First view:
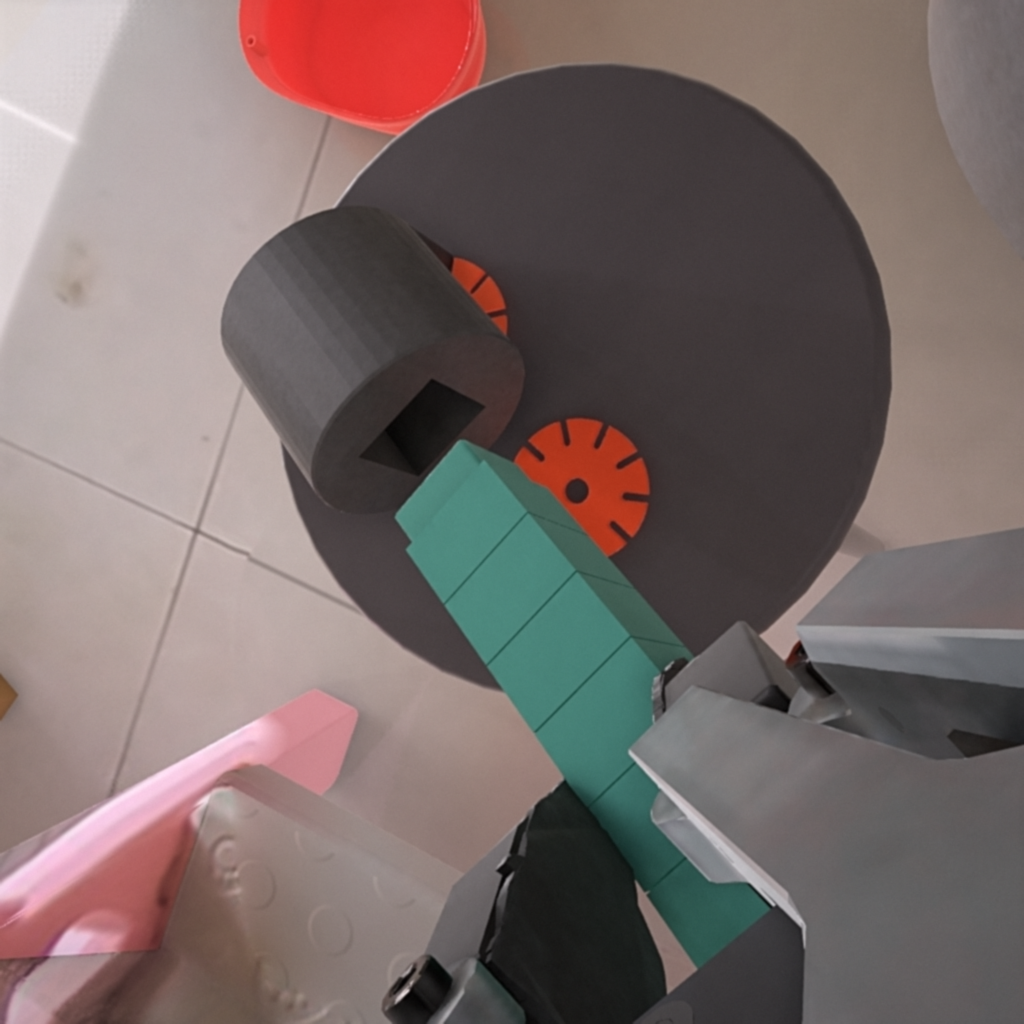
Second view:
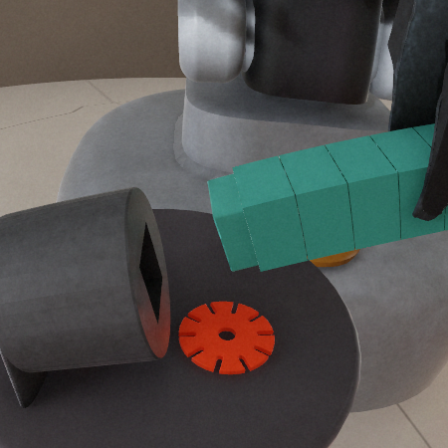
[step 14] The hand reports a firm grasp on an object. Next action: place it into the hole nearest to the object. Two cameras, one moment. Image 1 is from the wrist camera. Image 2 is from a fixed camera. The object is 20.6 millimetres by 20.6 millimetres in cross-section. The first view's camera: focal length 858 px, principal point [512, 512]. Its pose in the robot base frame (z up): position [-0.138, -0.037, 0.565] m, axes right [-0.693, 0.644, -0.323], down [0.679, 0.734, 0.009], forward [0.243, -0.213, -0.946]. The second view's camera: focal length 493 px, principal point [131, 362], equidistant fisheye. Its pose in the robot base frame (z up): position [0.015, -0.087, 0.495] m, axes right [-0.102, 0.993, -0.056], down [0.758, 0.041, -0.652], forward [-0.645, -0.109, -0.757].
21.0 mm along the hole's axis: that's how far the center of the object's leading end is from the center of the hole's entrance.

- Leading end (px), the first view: [457, 489]
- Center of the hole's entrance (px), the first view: [424, 430]
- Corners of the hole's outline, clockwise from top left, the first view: [431, 378], [486, 406], [418, 476], [358, 457]
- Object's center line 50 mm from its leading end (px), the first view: [627, 706]
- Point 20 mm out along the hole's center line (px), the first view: [479, 501]
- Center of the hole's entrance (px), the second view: [152, 272]
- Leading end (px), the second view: [219, 225]
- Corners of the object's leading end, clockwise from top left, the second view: [206, 179], [224, 232], [231, 273], [212, 217]
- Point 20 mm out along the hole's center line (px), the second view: [222, 263]
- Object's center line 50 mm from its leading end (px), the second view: [398, 184]
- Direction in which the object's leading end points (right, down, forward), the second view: [-0.93, 0.21, 0.31]
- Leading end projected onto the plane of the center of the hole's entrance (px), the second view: [142, 236]
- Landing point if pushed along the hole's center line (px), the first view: [398, 410]

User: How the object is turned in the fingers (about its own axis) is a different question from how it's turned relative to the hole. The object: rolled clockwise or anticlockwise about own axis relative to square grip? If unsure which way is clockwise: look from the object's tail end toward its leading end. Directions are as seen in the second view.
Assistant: Anticlockwise

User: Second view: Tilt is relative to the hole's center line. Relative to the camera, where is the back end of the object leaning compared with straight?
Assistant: Toward the camera

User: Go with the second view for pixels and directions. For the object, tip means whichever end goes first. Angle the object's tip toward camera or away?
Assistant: toward

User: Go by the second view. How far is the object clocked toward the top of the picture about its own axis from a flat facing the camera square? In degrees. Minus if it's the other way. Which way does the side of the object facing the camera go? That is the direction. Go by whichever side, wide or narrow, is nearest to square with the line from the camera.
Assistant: -35

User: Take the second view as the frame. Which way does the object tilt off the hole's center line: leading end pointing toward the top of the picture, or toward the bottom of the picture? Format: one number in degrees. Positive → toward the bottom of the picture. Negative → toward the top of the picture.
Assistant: 7

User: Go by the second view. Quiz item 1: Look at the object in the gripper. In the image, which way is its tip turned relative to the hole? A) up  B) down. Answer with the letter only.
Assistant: B

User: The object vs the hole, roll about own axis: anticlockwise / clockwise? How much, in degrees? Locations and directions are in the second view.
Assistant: Anticlockwise, 2°

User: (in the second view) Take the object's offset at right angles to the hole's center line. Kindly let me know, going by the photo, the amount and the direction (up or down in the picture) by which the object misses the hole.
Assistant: Up, 10.3 mm

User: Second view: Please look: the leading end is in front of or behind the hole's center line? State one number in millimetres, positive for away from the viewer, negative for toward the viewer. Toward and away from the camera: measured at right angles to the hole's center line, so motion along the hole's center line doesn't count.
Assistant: -5.3

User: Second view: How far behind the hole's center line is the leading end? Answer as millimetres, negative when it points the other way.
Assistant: -5.3
